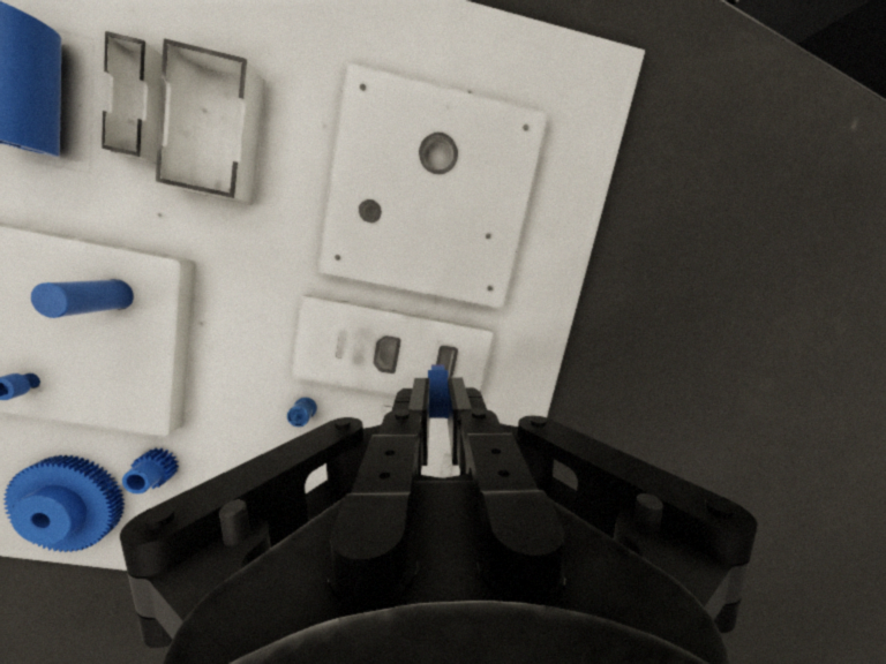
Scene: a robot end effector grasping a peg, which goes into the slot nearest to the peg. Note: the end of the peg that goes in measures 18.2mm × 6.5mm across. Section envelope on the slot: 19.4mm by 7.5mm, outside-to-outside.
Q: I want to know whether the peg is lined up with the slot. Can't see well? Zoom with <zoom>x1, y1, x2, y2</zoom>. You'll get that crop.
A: <zoom>390, 310, 510, 430</zoom>
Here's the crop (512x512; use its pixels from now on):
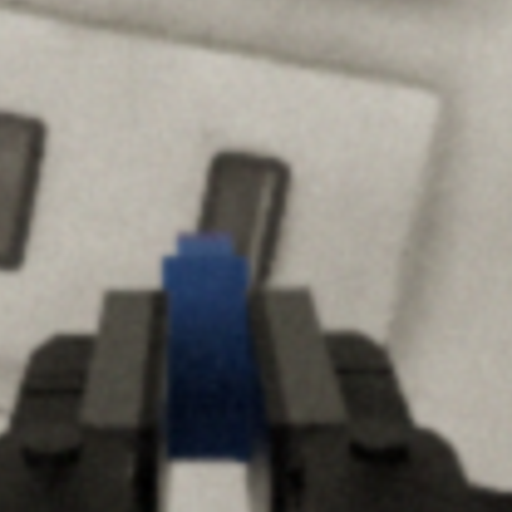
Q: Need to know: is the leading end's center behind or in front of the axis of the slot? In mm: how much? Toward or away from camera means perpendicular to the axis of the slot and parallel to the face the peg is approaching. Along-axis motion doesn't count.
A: in front, 4.3 mm
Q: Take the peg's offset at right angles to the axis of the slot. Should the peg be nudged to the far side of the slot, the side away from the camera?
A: Yes
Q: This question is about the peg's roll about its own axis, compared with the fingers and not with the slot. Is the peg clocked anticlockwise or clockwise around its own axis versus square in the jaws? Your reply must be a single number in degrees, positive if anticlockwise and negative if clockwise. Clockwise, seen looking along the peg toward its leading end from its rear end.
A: 0
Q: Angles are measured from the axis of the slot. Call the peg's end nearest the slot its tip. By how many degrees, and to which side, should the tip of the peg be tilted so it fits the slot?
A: 3° to the left
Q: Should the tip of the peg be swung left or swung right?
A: It should be swung left.
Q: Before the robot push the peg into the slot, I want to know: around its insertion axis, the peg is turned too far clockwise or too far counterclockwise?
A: Too far counterclockwise
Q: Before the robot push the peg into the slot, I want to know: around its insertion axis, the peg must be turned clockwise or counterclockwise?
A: Clockwise
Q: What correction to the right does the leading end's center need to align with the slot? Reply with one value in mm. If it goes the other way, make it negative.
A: 5.9
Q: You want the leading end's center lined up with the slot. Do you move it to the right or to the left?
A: right
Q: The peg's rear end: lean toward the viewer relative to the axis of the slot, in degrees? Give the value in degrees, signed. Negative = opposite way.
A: -7
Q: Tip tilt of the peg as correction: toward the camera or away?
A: As correction, the tip should be tilted 7° away from the camera.
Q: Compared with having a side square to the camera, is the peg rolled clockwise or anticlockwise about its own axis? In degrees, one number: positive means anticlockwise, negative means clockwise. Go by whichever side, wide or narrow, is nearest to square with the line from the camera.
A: -2
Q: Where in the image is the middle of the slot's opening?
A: (237, 233)
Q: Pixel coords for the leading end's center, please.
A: (203, 303)
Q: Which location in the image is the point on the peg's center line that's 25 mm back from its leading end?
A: (207, 411)
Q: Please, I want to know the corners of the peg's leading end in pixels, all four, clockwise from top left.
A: (176, 232), (232, 232), (230, 371), (176, 371)
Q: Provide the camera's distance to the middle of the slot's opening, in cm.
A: 21.8 cm
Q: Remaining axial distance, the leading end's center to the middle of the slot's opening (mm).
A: Unclear at this size: probably 25 to 48 mm. A closer look would help.
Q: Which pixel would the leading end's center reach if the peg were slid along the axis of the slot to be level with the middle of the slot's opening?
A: (192, 212)
